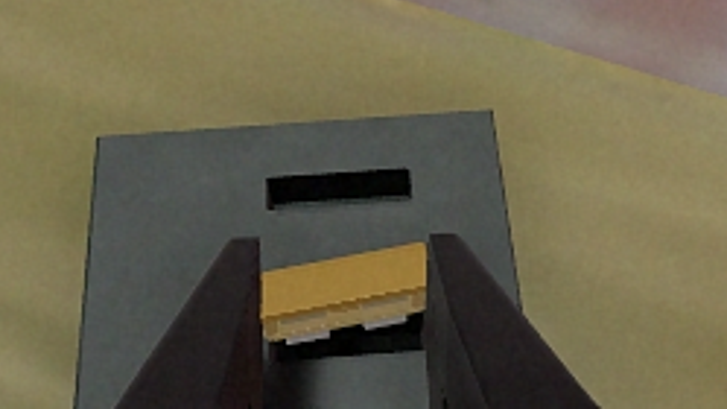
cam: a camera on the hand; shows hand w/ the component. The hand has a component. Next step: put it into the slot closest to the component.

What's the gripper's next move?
Swing the component's rear end 3.3° down in the image, pivoting on its leading end. Roll it 6.8° clockwise, as seen from its rear end. Shift the component 1 mm up in the image. Then guide it straight in.
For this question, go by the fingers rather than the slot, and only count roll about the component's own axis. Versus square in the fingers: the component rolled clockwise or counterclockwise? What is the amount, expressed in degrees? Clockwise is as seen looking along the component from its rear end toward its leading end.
Counterclockwise, 8.7°
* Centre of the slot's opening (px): x=347, y=336
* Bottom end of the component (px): x=346, y=330
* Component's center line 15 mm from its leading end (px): x=342, y=289
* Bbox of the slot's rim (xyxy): [268, 312, 427, 362]
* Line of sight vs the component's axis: 15.5°
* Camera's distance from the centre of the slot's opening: 13.7 cm
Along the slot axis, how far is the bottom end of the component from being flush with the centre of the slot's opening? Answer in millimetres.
Hard to tell from nearly end-on: roughly 0 to 11 mm. A look from the side would settle it.
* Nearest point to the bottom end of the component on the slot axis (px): x=345, y=324
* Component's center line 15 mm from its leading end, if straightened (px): x=342, y=297
